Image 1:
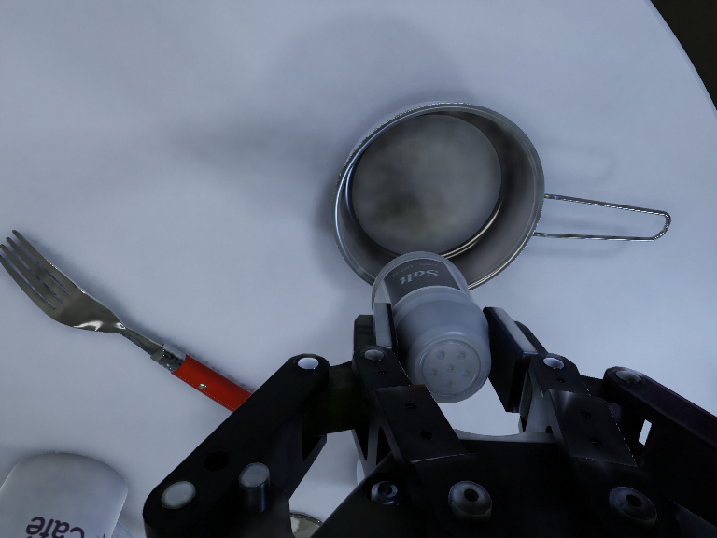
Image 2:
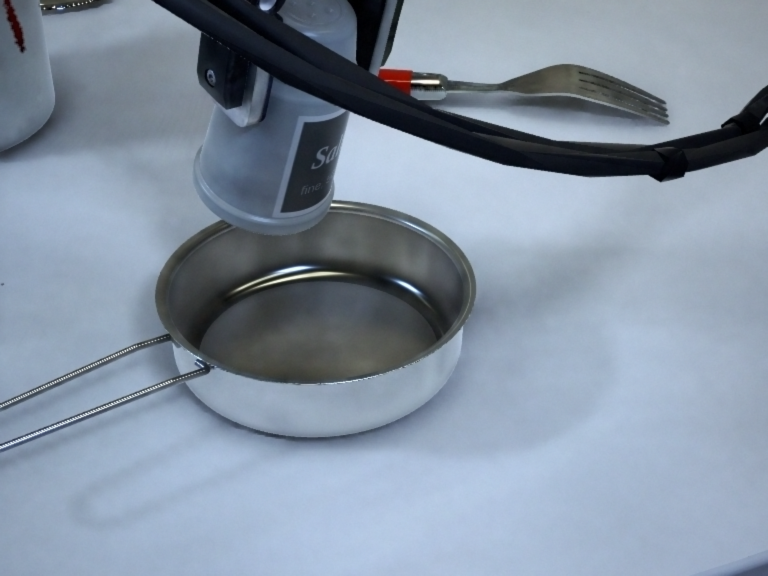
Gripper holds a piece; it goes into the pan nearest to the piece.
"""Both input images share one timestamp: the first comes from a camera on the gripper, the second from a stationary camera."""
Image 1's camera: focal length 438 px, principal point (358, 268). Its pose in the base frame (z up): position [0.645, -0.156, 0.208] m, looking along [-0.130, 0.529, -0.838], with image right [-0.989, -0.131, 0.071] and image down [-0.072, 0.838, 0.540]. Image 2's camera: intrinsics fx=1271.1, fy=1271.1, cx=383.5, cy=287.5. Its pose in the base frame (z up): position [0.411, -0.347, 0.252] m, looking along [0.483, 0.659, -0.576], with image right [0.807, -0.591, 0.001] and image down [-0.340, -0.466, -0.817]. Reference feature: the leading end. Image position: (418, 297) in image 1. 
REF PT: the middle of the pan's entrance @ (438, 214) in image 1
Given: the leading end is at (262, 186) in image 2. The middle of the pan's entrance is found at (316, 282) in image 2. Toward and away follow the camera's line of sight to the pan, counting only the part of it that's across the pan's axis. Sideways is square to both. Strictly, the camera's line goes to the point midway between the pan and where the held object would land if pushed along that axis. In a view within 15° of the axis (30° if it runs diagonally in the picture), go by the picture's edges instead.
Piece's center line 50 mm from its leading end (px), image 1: (437, 341)
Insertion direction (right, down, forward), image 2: [0.00, 0.82, 0.58]
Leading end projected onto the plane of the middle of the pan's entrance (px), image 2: (264, 225)

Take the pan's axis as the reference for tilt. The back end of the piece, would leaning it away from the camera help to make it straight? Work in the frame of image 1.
Yes

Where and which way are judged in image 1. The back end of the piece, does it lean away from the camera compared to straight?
No
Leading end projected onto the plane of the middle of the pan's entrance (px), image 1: (413, 280)

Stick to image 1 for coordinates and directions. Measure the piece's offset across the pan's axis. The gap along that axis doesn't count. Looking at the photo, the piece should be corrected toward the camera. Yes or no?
Yes

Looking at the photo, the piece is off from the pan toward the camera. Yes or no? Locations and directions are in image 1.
No
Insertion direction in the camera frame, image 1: [-0.07, -0.54, 0.84]
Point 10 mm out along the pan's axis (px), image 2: (315, 255)

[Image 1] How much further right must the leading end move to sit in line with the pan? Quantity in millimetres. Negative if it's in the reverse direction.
23
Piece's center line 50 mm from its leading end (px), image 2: (295, 63)
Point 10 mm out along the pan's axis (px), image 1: (443, 224)

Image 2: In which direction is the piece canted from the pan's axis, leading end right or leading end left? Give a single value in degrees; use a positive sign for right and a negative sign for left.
-14

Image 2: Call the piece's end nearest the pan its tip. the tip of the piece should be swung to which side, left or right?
right

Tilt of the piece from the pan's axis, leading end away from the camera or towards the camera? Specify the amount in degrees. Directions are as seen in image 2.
Away, 12 deg

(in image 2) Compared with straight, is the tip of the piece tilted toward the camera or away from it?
The tip is tilted 12° away from the camera.
